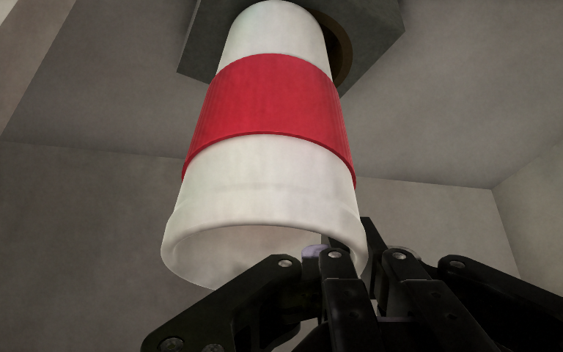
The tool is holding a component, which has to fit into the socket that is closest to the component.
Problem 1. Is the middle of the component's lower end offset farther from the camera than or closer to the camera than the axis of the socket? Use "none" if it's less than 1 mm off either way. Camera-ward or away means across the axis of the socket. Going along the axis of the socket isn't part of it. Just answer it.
Closer
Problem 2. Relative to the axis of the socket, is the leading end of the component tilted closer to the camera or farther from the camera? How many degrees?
4.2° farther
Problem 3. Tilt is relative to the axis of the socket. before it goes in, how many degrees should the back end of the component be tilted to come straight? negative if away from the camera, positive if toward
-4.2°
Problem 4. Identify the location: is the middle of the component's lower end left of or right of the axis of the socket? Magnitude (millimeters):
11.8 mm left
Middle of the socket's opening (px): [292, 62]
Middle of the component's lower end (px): [276, 47]
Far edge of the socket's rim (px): [290, 98]
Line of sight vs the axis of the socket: 40.5°
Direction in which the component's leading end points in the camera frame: [0.02, -0.82, 0.58]
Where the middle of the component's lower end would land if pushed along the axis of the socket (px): [276, 43]
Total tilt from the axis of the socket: 4.2°
